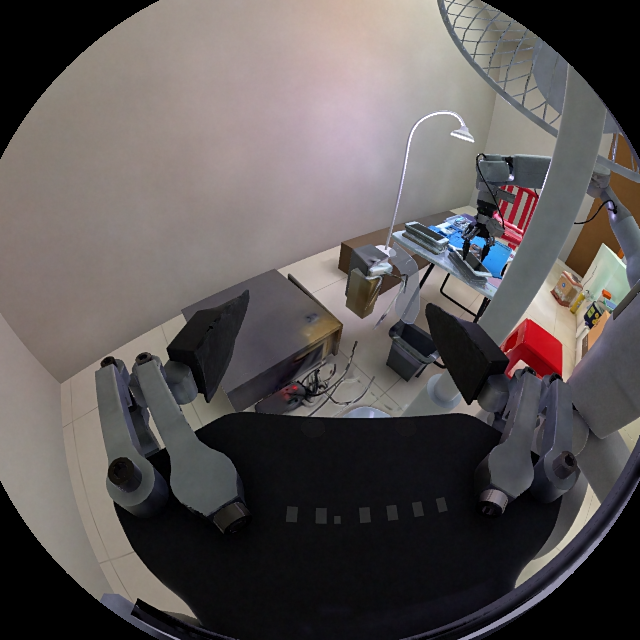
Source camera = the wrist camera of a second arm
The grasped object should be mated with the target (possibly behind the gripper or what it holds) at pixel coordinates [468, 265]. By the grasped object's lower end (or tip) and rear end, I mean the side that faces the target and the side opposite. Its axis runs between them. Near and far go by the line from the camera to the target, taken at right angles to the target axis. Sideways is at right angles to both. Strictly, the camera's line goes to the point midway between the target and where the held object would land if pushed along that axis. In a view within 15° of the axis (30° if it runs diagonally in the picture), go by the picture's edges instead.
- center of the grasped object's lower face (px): [471, 262]
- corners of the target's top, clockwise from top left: [448, 251], [465, 253], [488, 280], [471, 279]
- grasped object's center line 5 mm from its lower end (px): [472, 261]
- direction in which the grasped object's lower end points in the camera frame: [-0.07, 0.70, 0.71]
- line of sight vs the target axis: 67 degrees
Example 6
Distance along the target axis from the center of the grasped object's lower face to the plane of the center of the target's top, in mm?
Hard to tell from this far: roughly 0 to 65 mm. A closer look would settle it.
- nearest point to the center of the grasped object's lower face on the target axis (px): [470, 261]
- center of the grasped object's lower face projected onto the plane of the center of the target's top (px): [470, 265]
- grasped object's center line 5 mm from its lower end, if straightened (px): [472, 261]
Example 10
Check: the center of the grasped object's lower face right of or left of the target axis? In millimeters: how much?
Can't tell exactly from this view: probably between 3.0 mm left and 11.0 mm right. I'd look again from closer, or from another side.
